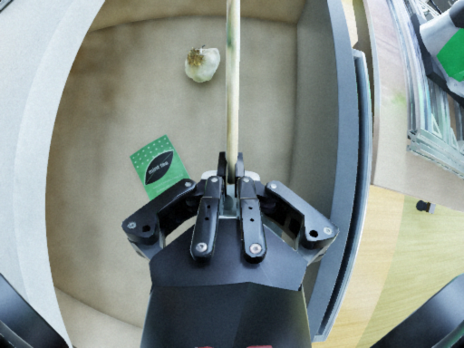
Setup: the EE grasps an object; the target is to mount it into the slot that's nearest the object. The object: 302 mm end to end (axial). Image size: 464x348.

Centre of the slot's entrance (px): (227, 201)
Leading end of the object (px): (231, 181)
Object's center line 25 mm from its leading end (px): (231, 153)
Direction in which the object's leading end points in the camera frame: [-0.01, 0.95, 0.32]
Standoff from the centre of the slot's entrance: 19.7 mm
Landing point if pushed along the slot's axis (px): (229, 199)
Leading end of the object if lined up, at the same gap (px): (228, 183)

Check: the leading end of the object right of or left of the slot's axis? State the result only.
Right

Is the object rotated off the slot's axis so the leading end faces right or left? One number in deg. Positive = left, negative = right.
-4

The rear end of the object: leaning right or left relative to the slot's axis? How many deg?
4° left

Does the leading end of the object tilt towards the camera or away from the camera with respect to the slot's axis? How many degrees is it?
8° towards

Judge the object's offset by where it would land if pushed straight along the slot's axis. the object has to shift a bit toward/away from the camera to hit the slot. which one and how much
toward, 3.9 mm

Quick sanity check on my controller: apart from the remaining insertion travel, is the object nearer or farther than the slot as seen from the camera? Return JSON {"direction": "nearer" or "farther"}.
{"direction": "farther"}
